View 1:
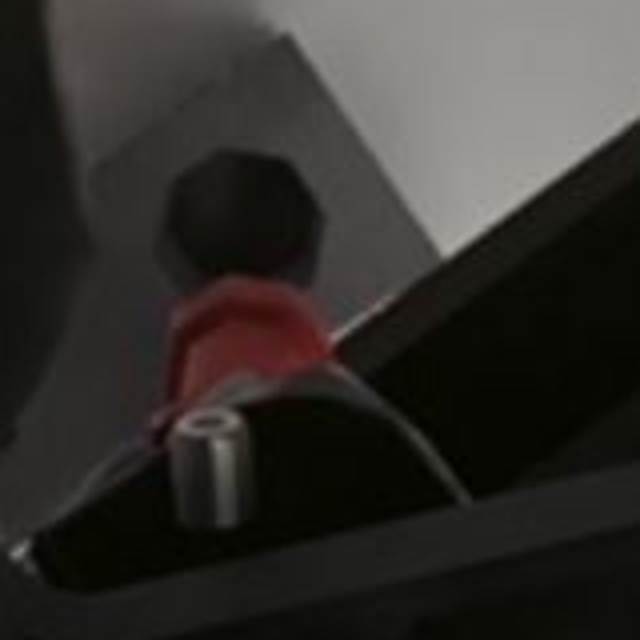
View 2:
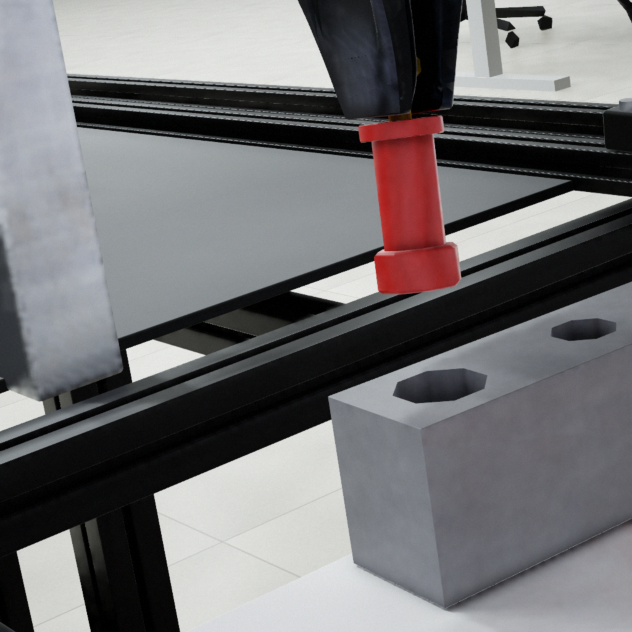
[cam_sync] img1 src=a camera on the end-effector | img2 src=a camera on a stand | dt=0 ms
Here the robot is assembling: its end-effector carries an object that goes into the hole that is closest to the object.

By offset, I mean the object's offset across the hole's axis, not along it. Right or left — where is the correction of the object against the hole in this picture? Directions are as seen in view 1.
Left
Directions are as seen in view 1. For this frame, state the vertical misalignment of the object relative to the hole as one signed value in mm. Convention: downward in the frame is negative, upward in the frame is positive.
-12.2 mm
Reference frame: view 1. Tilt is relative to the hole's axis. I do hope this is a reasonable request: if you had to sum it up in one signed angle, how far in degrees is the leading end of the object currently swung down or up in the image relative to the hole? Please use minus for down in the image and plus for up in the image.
+11°
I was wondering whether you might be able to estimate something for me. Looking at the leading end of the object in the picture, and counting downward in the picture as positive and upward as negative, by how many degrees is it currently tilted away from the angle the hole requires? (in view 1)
-11°
